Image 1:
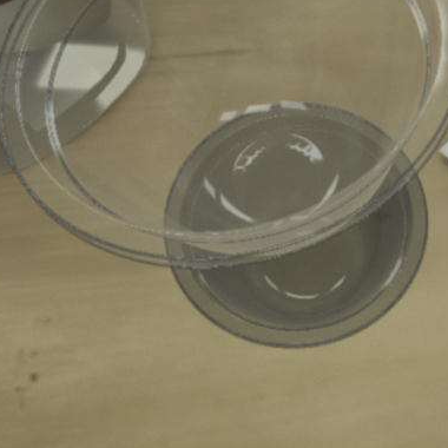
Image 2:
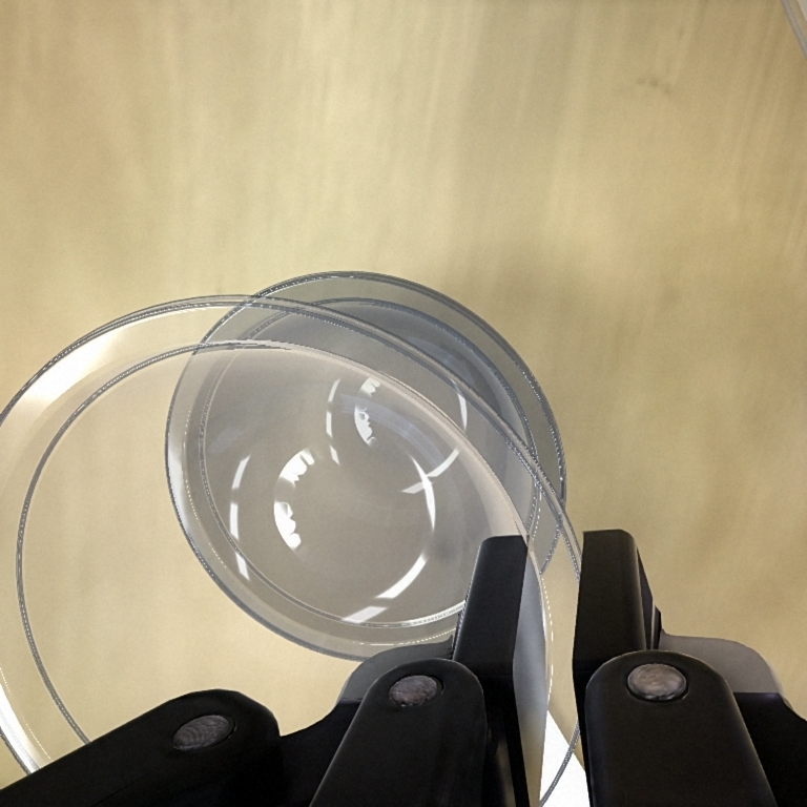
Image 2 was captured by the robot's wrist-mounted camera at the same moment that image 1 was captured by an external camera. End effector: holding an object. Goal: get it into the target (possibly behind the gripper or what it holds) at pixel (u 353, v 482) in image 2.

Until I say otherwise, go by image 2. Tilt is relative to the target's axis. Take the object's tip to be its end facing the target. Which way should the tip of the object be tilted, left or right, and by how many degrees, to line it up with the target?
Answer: Right, 2 degrees
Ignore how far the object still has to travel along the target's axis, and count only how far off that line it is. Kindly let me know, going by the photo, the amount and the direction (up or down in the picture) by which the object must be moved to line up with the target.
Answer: Down, 2.6 mm
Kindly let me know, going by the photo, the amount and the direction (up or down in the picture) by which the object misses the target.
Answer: Up, 2.6 mm
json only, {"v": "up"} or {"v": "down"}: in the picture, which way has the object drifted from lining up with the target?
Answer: {"v": "up"}
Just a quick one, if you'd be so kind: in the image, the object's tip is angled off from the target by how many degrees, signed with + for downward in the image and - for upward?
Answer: +4°
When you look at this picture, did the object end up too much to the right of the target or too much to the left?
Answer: right
